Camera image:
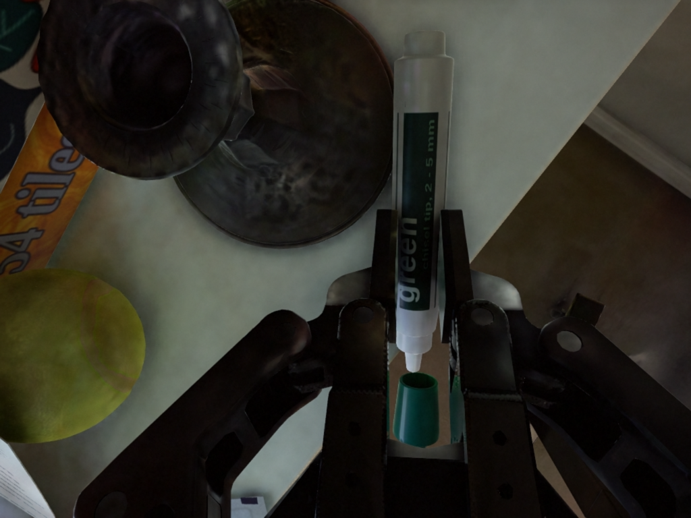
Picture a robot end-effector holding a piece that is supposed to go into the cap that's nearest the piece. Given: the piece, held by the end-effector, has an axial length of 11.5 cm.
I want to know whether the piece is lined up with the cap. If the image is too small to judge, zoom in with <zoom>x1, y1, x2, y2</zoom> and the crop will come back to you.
<zoom>330, 280, 480, 430</zoom>
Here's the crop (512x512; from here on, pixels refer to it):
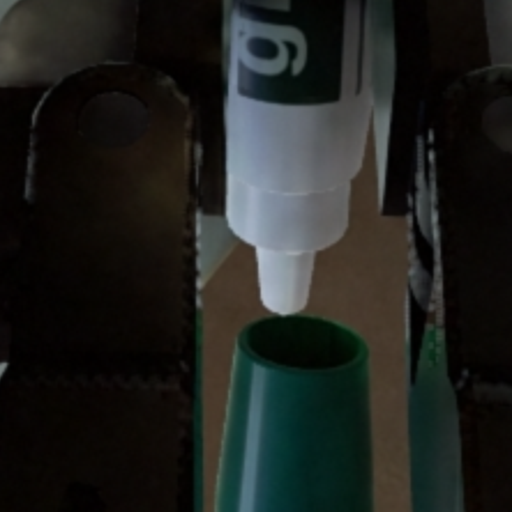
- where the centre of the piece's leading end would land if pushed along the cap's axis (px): (281, 360)
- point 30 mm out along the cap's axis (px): (315, 92)
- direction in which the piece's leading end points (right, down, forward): [0.03, 0.93, 0.36]
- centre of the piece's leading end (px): (283, 315)
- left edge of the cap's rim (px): (245, 336)

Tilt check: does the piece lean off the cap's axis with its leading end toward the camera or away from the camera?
away

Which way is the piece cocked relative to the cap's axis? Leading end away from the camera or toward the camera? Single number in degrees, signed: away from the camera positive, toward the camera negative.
+10.5

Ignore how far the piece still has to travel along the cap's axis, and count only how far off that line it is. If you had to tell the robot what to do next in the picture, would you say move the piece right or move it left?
I'd say move it right.

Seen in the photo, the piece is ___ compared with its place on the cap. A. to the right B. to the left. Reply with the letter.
B
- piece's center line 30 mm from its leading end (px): (292, 74)

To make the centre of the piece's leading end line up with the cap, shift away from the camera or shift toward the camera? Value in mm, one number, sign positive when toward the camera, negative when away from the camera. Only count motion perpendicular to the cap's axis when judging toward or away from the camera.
-5.1

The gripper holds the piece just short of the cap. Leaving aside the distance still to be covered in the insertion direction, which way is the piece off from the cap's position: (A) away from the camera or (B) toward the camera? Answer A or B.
B
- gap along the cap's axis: 5.5 mm
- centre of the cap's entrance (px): (302, 341)
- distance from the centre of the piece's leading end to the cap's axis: 5.6 mm
